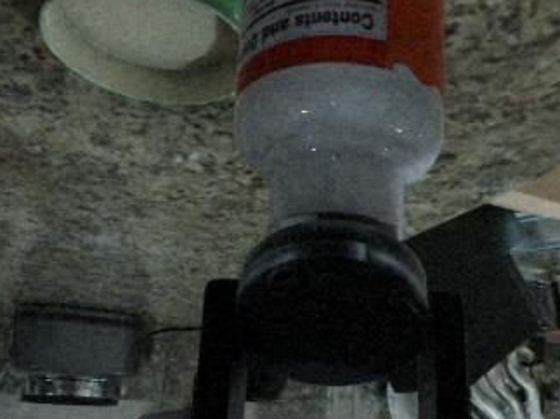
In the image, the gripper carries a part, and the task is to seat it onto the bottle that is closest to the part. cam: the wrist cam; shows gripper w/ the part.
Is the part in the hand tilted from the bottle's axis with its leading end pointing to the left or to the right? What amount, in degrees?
right, 0.4 degrees
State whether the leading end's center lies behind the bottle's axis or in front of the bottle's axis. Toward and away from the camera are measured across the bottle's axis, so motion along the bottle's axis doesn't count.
in front
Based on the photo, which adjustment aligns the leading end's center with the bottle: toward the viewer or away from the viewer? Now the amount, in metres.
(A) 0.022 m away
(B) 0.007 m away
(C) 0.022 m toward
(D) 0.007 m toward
B
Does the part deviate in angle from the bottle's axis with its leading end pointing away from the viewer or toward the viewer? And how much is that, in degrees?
away, 27.0 degrees
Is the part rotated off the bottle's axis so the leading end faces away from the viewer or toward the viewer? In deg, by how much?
away, 27.0 degrees
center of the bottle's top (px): (335,234)
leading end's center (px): (333,285)
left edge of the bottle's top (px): (266,232)
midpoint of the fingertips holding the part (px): (333,300)
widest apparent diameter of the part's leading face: 185 px
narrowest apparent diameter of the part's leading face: 120 px
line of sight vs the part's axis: 49.7 degrees
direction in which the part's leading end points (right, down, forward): [0.02, -0.77, 0.64]
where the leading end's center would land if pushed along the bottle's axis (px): (335,225)
